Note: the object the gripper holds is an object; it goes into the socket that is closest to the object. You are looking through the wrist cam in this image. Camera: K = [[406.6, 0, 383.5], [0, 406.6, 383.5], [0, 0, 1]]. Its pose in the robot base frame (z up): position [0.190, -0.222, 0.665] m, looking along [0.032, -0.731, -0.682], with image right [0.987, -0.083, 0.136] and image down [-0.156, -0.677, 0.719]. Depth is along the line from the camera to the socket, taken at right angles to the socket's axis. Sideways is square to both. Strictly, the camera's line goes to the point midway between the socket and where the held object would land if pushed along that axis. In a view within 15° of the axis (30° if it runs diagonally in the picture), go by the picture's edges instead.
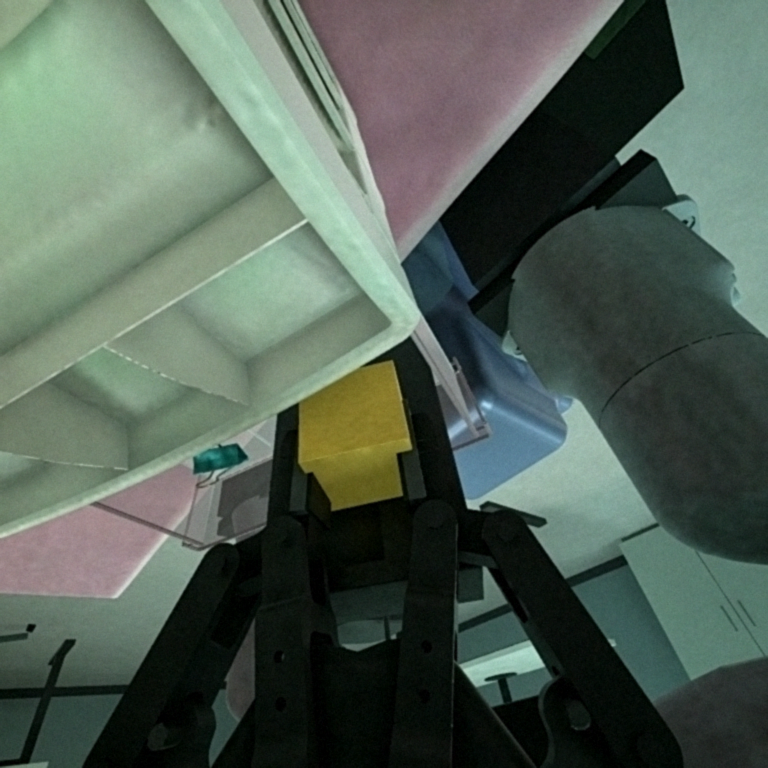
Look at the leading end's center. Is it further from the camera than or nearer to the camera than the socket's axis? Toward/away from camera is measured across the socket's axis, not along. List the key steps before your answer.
Leading end at [371, 461], socket at [331, 517]
Gap along the axis ≈ 2.5 mm
Pushed straight in, it lands at [372, 464]
Its miss has a component of 25.3 px further from the camera
Scale that way ≈ 2.24 px/mm
Offset = 25.3 / 2.24 = 11.3 mm
Answer: Further
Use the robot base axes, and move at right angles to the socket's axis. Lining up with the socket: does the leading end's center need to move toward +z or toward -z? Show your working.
Move to the right ≈ -23.3 mm, along [0.94, 0.10, -0.34]
Move further from the camera ≈ -11.3 mm, along [-0.34, -0.04, -0.94]
z: -23.3 × -0.34 + -11.3 × -0.94 = 18.5 mm
Answer: +z
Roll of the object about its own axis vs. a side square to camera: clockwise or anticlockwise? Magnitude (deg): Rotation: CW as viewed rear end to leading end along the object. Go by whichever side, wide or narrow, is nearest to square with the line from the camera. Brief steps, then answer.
Across its leading end, its midline runs from [328, 470] to [414, 451]
Square to the camera, that would run from [330, 478] to [411, 444]
So it's rolled about 13° clockwise
Answer: Clockwise, 13°
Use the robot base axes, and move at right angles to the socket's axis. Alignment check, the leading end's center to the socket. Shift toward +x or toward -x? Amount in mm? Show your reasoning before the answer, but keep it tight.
Move to the right ≈ -23.3 mm, along [0.94, 0.10, -0.34]
Move further from the camera ≈ -11.3 mm, along [-0.34, -0.04, -0.94]
x: -23.3 × 0.94 + -11.3 × -0.34 = -18.1 mm
Answer: -x, 18.1 mm
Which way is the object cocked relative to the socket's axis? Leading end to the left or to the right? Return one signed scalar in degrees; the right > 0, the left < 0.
0
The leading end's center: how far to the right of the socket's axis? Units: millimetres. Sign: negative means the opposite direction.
+23.3
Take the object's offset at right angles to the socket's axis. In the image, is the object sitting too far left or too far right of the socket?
Right
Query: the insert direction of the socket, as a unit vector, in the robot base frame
[0.11, -0.99, 0.00]
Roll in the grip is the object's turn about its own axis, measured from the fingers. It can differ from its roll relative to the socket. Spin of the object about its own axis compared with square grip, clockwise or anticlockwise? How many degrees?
Anticlockwise, 6°
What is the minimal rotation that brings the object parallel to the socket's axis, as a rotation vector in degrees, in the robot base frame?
[0, 0, 0]
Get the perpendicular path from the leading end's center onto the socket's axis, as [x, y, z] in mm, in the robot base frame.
[-18.0, -2.0, 18.5]
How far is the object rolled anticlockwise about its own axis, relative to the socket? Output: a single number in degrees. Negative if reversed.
+2
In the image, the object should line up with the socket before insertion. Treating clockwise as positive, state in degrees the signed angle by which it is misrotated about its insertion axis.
-2°
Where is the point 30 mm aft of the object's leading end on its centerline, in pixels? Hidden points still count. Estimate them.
[352, 416]
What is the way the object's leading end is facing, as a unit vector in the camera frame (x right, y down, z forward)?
[0.19, 0.65, 0.73]
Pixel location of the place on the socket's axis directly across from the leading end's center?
[329, 514]
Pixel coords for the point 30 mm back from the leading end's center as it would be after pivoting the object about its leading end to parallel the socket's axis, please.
[352, 416]
